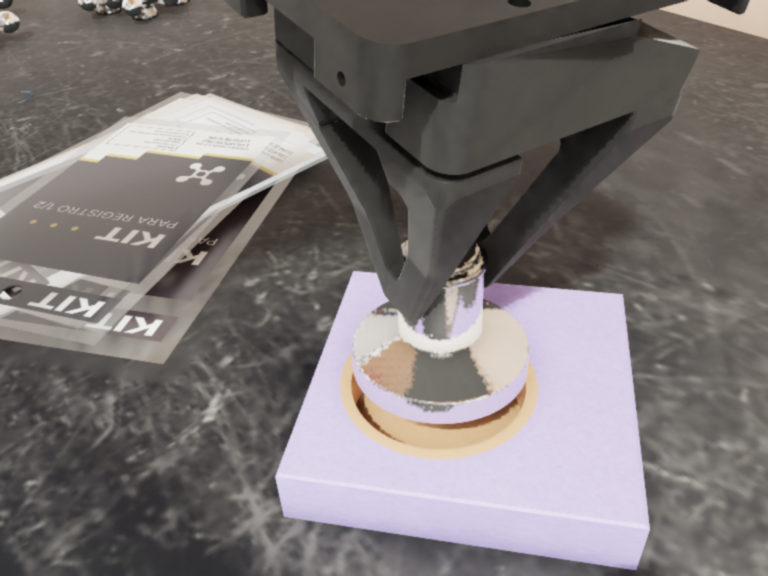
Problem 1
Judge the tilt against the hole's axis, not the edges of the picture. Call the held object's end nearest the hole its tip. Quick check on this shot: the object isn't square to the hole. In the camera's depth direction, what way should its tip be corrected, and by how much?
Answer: Away from the camera, 3°

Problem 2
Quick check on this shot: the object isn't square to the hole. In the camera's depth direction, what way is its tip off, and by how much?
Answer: Toward the camera, 3°

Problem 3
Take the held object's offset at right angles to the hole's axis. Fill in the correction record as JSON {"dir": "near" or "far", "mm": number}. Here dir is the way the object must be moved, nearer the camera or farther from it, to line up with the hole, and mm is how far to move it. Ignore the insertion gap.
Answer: {"dir": "near", "mm": 1.5}

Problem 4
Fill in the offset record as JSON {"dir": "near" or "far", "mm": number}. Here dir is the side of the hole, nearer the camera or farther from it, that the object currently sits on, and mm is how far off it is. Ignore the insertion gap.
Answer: {"dir": "far", "mm": 1.5}
